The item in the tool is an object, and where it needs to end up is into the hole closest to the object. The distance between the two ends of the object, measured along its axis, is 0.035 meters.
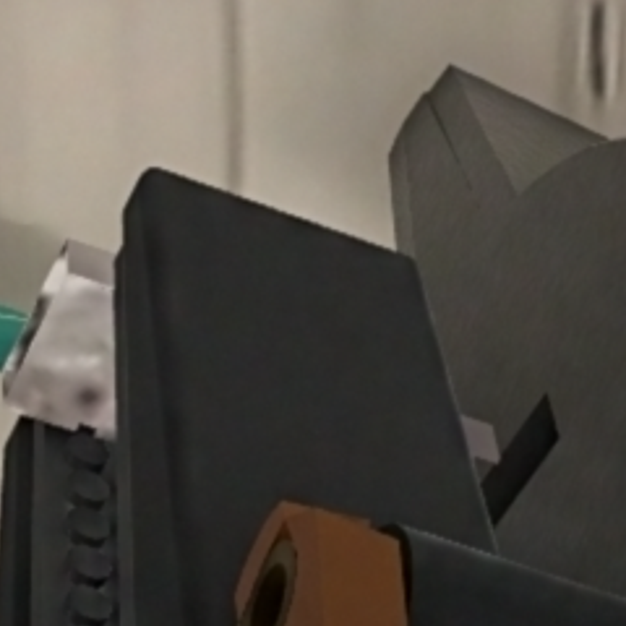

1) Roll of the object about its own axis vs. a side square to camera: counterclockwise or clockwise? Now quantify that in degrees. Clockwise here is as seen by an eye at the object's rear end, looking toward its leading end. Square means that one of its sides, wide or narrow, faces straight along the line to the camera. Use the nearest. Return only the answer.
33° clockwise
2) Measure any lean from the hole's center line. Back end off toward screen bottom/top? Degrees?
Toward screen bottom, 5°
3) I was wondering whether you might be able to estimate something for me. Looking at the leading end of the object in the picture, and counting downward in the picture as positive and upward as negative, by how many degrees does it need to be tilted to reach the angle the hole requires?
+5°
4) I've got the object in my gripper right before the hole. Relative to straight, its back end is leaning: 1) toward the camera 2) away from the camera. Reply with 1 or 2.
2
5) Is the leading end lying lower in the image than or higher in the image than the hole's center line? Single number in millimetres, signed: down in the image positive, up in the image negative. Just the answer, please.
0
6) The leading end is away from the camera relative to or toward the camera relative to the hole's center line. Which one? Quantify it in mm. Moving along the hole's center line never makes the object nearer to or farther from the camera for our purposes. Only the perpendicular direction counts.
0 mm
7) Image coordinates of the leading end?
(482, 464)
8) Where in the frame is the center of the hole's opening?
(505, 480)
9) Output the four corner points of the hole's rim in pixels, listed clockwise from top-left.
(546, 390), (560, 438), (463, 570), (453, 521)
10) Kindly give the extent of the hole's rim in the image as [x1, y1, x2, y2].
[453, 390, 560, 570]
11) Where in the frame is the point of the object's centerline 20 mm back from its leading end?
(232, 384)
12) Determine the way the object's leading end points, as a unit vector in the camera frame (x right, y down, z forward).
[0.91, 0.34, 0.25]
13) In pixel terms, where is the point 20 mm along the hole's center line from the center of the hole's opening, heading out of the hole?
(270, 381)
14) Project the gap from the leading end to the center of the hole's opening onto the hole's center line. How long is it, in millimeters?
2 mm
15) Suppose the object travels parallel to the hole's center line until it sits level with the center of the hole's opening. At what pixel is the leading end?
(509, 475)
